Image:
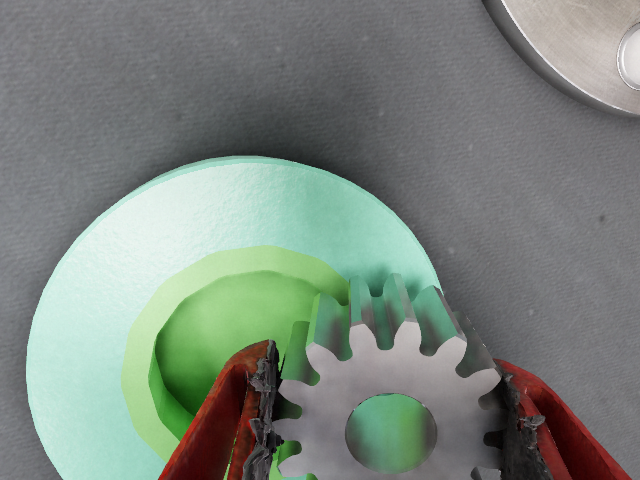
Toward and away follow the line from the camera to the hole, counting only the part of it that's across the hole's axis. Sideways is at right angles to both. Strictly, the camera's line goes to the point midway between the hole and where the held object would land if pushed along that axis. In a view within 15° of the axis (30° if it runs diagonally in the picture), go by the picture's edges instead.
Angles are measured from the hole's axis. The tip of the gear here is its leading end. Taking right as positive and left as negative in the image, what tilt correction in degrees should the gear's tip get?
-15°

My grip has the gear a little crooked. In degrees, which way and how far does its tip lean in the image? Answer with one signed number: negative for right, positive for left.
-15°

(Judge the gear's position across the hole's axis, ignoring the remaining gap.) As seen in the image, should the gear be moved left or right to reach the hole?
Left

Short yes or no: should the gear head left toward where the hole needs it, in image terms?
Yes
